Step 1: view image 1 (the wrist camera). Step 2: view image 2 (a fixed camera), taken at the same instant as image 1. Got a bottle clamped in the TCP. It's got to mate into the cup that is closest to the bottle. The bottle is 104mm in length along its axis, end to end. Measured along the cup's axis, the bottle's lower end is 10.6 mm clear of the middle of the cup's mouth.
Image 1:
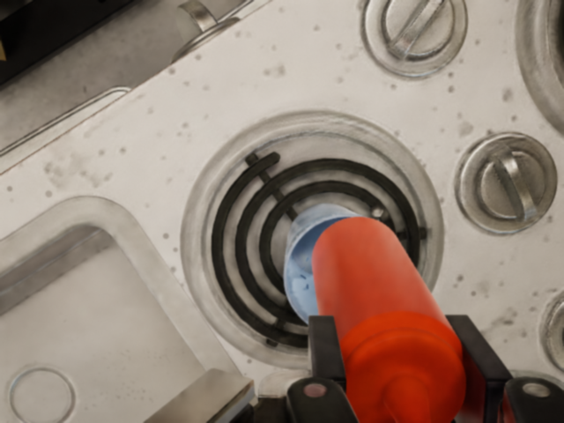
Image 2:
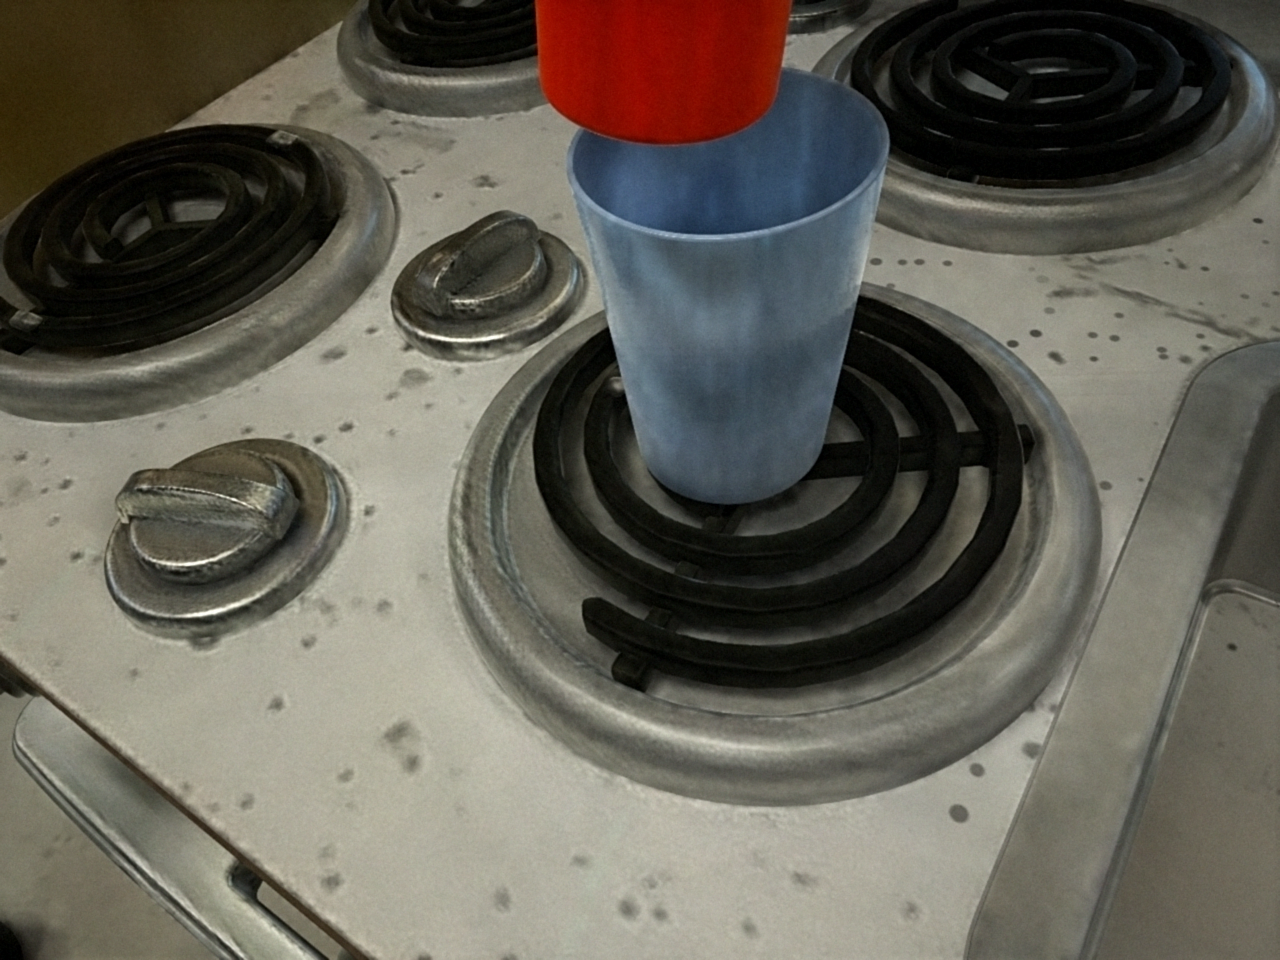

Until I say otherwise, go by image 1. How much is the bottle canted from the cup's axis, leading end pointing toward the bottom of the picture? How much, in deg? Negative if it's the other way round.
-8
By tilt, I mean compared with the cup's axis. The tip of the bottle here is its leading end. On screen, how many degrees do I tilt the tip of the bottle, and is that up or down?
8°, down
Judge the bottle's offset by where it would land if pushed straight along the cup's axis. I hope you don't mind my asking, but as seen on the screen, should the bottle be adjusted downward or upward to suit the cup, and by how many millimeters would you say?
Downward, 9.0 mm
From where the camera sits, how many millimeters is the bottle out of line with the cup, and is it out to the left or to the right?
2.1 mm, to the right
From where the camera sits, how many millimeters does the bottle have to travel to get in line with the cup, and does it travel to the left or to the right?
2.1 mm, to the left
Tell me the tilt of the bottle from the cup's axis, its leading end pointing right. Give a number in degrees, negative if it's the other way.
3
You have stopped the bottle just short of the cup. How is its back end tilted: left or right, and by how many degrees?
Left, 3°
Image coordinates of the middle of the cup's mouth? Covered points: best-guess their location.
[345, 276]
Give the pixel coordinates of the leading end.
[356, 258]
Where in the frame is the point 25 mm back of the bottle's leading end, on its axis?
[366, 285]
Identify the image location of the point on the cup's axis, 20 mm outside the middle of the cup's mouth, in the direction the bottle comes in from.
[355, 289]
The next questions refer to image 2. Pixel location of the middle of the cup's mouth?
[725, 143]
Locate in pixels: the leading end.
[658, 88]
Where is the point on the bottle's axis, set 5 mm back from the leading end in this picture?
[660, 53]
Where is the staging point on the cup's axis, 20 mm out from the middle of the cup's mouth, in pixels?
[718, 6]
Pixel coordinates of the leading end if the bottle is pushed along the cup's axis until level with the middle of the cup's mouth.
[665, 156]
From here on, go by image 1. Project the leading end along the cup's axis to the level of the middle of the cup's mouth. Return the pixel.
[351, 253]
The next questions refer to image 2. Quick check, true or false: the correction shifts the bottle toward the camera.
False
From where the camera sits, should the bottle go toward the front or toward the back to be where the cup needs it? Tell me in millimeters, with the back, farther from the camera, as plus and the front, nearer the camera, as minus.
+1.8 mm
